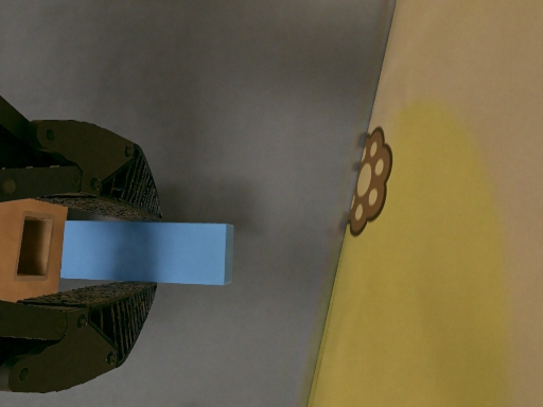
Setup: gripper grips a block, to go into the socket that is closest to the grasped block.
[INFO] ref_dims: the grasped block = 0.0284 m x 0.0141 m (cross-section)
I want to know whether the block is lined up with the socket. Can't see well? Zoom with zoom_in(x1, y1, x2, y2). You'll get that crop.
zoom_in(0, 100, 300, 400)
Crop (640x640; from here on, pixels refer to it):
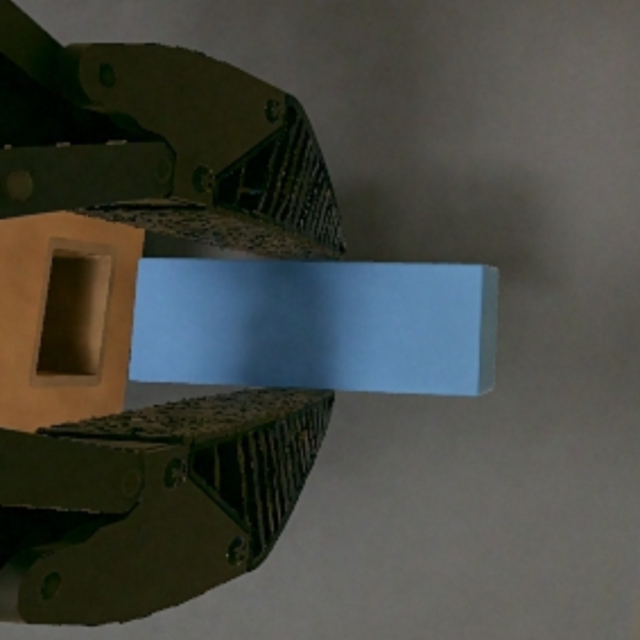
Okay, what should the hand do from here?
Swing the block's back end 12° toward the viewer, pivoting on its leading end. Turn it 3° clockwise, as seen from its back end. Move the block 0.0007 m toward the top of the picture and 0.0050 m toward the viewer. Then guide it straight in.
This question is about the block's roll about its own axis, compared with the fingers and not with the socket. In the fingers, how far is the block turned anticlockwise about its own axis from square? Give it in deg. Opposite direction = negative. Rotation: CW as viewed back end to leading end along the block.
1
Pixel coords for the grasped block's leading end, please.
(152, 318)
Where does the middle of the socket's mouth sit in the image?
(75, 313)
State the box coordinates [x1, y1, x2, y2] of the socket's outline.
[35, 247, 112, 376]
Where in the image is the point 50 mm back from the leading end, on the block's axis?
(348, 324)
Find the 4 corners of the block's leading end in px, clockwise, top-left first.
(137, 257), (175, 261), (166, 376), (126, 380)
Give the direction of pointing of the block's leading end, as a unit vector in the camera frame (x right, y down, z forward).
[-0.99, -0.01, 0.16]
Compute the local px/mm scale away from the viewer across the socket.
3.8
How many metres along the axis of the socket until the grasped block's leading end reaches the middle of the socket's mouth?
0.0196 m
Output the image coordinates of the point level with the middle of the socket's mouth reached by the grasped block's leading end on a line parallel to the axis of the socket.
(94, 316)
